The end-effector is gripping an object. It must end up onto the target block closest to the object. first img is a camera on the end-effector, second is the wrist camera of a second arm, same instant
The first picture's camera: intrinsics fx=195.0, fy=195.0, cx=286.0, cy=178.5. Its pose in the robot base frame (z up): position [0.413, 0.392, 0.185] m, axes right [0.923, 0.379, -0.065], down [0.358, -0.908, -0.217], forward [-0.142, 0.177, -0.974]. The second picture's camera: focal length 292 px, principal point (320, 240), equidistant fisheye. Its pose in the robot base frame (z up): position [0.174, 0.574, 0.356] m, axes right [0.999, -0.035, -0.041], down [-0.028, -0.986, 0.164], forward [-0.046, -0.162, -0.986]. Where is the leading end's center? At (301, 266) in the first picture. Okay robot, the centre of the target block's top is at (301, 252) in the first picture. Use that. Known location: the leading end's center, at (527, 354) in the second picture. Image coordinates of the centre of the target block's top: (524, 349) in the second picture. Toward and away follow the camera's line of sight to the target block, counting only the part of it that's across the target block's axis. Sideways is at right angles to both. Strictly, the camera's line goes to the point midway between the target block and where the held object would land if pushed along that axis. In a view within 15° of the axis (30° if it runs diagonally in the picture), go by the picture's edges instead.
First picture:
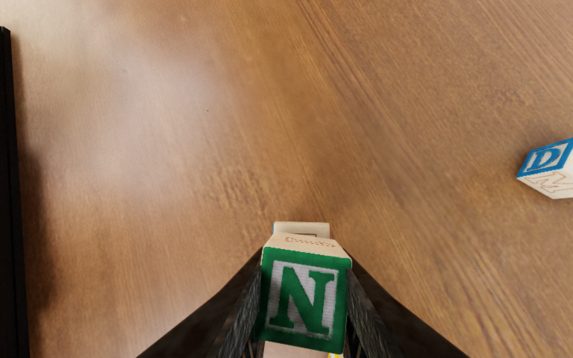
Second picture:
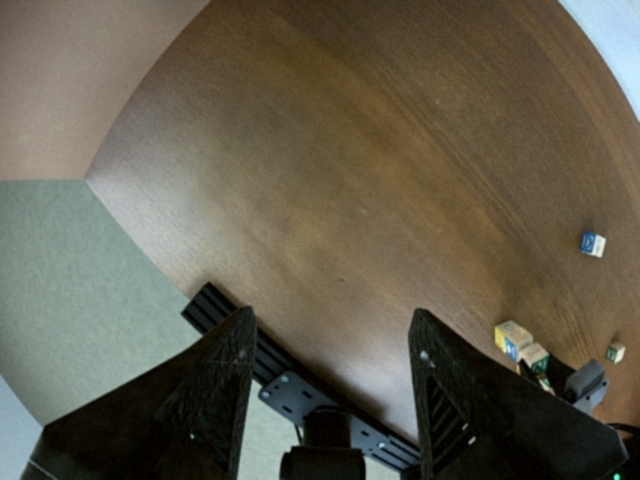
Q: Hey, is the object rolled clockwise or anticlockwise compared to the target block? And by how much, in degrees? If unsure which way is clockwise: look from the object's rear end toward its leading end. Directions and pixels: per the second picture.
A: Clockwise, 6 degrees

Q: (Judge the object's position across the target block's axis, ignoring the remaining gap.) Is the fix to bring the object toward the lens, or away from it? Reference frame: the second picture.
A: Toward the lens, 5 mm.

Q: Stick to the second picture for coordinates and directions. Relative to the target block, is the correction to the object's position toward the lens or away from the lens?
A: Toward the lens

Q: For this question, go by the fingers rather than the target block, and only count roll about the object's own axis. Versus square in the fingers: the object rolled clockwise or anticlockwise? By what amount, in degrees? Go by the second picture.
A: Clockwise, 7 degrees

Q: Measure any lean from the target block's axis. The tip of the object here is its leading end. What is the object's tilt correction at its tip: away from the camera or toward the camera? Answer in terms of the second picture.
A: The tip needs 6° away from the camera.

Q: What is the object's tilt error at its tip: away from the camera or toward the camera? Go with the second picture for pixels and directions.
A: The tip is off by 6° toward the camera.

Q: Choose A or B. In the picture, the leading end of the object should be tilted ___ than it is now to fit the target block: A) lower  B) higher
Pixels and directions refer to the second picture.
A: A

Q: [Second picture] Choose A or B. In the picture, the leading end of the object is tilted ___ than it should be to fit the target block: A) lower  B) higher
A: B
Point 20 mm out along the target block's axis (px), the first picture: (301, 259)
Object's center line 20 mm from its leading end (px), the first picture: (301, 285)
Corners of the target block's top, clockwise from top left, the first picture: (272, 221), (330, 222), (332, 286), (270, 283)
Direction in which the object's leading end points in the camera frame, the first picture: [0.07, 0.10, 0.99]
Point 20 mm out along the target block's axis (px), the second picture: (533, 356)
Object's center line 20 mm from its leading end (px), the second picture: (535, 363)
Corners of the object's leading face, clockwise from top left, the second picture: (518, 350), (536, 341), (534, 358), (516, 367)
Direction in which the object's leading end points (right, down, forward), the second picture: [-0.01, -0.27, 0.96]
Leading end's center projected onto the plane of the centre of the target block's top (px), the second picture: (525, 352)
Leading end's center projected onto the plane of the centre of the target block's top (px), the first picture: (301, 264)

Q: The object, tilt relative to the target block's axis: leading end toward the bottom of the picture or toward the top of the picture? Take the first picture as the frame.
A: Up

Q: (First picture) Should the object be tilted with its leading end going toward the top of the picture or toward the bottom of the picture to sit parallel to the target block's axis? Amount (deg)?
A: Down, 7 degrees
